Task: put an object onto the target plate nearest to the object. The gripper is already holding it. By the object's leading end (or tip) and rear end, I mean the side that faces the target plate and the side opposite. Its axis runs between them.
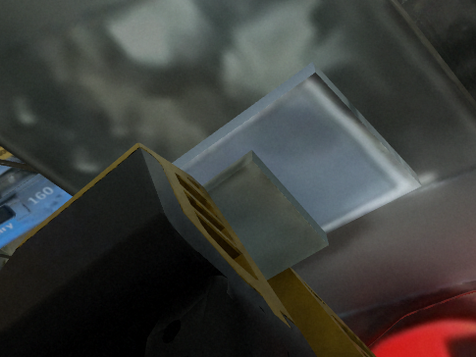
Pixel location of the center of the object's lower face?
(207, 246)
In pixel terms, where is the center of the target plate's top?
(211, 227)
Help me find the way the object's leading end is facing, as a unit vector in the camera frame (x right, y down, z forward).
[0.07, -0.47, 0.88]
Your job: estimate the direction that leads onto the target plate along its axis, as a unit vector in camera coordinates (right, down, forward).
[0.07, -0.59, 0.81]
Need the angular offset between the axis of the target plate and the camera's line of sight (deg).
48
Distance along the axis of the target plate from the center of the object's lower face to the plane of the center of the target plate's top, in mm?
6.6 mm
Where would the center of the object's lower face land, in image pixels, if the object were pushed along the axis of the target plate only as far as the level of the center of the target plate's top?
(208, 227)
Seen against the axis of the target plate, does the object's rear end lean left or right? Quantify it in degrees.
0 degrees
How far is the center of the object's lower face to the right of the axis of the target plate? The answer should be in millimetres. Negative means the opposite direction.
-0.7
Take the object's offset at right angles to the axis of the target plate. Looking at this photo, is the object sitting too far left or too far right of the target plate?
It's sitting too far left.
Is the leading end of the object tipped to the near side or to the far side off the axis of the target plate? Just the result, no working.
Far side
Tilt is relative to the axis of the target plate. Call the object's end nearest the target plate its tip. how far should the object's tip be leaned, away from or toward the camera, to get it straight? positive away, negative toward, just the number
-8°
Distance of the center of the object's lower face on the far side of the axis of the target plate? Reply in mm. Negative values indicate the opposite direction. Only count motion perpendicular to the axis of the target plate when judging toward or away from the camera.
0.2
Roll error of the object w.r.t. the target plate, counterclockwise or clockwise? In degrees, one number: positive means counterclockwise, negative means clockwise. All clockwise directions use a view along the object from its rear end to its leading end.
0
